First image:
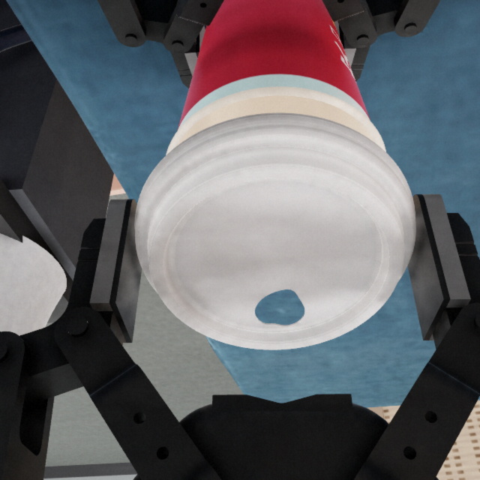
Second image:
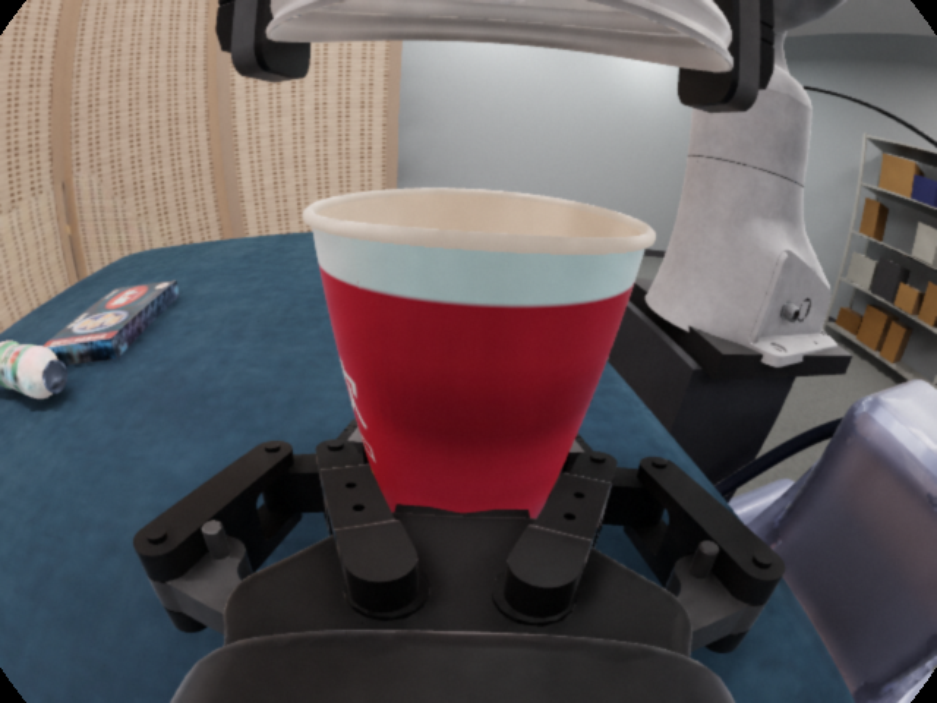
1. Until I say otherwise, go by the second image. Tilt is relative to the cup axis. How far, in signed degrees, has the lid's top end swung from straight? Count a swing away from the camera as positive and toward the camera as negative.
-13°
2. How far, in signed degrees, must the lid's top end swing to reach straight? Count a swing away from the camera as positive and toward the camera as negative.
+13°
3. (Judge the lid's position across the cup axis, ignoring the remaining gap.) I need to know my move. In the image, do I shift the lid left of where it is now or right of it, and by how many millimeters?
Left of it, 2.1 mm
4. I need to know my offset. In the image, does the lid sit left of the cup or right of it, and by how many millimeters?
Right of it, 2.1 mm
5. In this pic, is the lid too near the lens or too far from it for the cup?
Too near
